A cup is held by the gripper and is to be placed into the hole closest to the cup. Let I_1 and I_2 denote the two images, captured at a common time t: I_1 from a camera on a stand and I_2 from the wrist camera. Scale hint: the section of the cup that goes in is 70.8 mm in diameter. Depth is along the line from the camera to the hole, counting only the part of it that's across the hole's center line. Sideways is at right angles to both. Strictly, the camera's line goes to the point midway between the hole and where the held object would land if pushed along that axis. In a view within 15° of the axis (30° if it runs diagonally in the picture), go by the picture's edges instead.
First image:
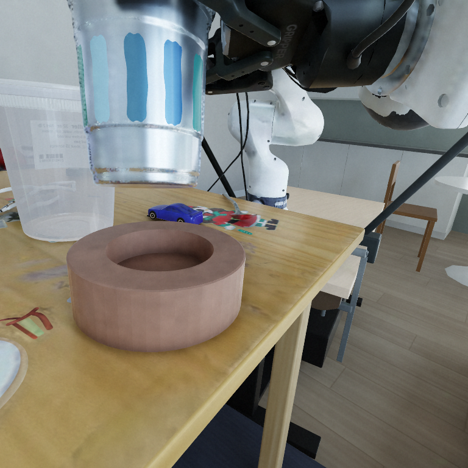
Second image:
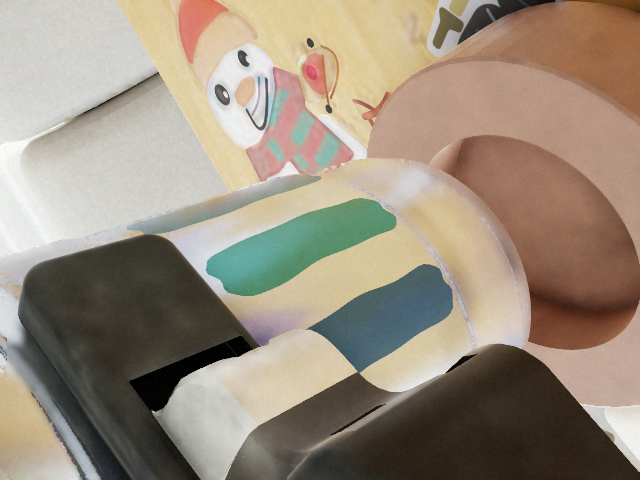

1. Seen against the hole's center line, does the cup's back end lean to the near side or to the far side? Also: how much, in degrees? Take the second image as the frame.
13.7 deg to the near side
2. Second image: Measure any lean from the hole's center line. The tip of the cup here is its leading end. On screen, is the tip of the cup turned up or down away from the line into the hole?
down
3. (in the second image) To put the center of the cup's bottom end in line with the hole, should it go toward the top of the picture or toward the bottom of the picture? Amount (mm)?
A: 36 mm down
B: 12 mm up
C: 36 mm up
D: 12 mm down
D
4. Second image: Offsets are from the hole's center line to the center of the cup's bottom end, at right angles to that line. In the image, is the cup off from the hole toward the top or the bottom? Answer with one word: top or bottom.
top
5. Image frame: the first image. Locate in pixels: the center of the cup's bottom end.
[147, 186]
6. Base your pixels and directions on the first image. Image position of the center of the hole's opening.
[161, 247]
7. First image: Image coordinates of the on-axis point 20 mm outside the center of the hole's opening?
[161, 219]
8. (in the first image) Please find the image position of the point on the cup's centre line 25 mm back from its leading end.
[146, 148]
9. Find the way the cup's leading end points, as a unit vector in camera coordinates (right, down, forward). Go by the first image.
[0.00, 0.99, 0.10]
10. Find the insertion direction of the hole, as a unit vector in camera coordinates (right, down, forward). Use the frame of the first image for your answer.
[-0.08, 0.94, 0.35]
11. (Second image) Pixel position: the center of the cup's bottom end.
[414, 282]
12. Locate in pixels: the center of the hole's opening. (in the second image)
[518, 248]
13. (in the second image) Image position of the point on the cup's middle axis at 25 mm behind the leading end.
[352, 320]
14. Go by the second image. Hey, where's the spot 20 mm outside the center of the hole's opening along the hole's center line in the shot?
[478, 286]
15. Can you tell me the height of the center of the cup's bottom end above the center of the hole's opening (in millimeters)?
39
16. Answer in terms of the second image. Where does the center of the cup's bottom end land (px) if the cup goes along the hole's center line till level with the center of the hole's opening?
[499, 206]
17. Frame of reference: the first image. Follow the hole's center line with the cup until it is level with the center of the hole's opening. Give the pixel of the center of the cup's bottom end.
[148, 241]
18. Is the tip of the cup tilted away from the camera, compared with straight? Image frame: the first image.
No
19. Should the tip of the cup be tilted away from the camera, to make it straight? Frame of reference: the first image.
Yes
